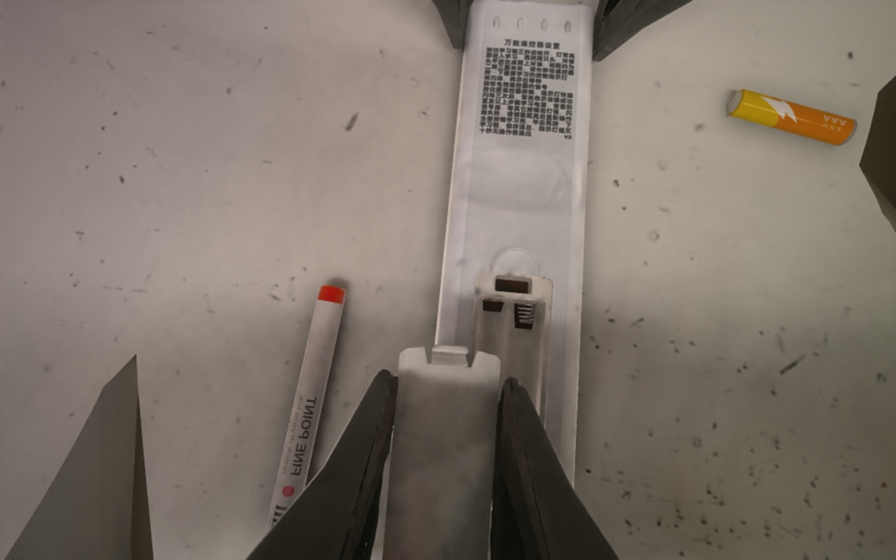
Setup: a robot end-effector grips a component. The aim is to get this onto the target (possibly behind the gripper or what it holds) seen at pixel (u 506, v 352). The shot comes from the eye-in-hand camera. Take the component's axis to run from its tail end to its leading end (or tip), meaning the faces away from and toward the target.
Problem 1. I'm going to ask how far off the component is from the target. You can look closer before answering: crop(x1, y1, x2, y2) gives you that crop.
crop(210, 70, 700, 560)
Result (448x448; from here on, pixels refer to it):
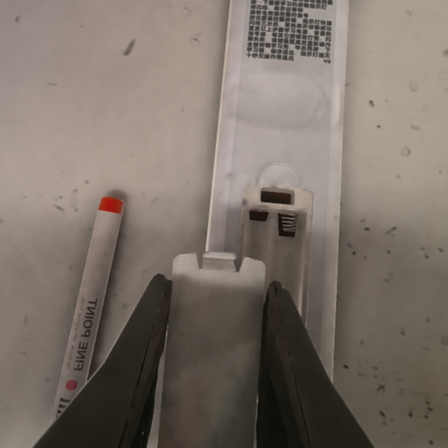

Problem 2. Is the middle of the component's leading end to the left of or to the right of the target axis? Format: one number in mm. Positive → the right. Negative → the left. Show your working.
Leading end at (218, 259), target at (271, 257)
Gap along the axis ≈ 25.1 mm
Pushed straight on, it lands at (218, 258)
Its miss has a component of 52.9 px to the left
Scale that way ≈ 2.85 px/mm
Offset = 52.9 / 2.85 = 18.6 mm
Answer: -18.6

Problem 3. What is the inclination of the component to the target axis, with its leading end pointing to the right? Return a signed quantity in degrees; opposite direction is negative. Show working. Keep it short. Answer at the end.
Leading end at (218, 259)
10 mm back along its center line: (220, 262)
If it were straight, that would be at (217, 259)
The difference has a component of 2.3 px to the right
At about 3.75 px/mm, that's 2.3 / 3.75 = 0.6 mm
Its tail end leans asin(0.6 / 10) = 3° that way, so its leading end points to the left
Answer: -3

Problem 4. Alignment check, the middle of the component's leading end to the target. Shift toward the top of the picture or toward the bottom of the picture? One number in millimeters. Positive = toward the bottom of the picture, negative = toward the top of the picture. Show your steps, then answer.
Leading end at (218, 259), target at (271, 257)
Gap along the axis ≈ 25.1 mm
Pushed straight on, it lands at (218, 258)
Its miss has a component of 0.5 px toward the bottom of the picture
Scale that way ≈ 2.89 px/mm
Offset = 0.5 / 2.89 = 0.2 mm
Answer: -0.2
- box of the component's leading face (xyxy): [202, 254, 233, 264]
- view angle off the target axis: 7°
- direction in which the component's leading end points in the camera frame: [-0.05, 0.07, 1.00]
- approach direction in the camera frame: [0.01, 0.15, 0.99]
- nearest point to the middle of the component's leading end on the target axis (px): (281, 258)
